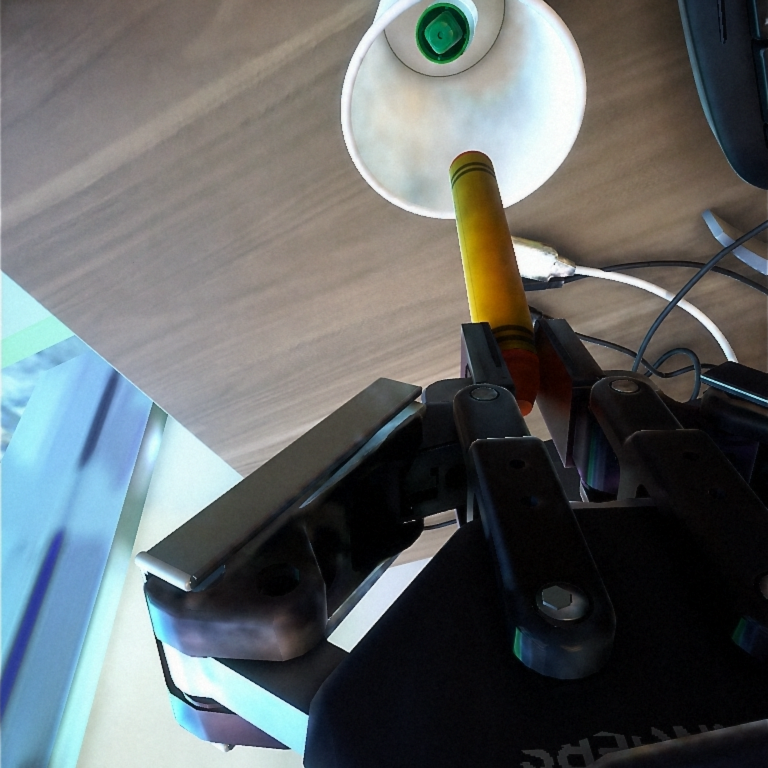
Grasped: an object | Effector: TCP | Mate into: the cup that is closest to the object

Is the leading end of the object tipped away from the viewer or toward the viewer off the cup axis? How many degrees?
Away, 1 degree
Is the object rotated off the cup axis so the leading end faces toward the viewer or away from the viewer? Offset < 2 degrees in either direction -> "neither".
neither
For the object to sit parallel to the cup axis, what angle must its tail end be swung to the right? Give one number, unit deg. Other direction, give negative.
0
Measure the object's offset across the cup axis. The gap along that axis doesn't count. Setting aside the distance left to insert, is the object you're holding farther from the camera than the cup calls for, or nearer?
Farther
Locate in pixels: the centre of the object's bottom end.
(470, 170)
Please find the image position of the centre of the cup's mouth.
(461, 115)
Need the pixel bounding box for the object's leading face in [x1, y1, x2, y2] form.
[448, 149, 492, 189]
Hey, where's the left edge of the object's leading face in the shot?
(449, 175)
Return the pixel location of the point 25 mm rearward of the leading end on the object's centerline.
(478, 208)
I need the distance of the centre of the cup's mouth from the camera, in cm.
26.3 cm
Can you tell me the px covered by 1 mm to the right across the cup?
2.8
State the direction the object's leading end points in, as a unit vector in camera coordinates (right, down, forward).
[-0.01, -0.73, 0.68]
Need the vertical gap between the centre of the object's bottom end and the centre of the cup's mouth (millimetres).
18.0 mm
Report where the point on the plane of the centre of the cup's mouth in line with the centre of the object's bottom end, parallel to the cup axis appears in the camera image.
(465, 145)
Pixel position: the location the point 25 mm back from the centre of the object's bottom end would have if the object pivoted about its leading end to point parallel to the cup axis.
(478, 209)
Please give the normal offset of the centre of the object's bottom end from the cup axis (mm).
11.7 mm
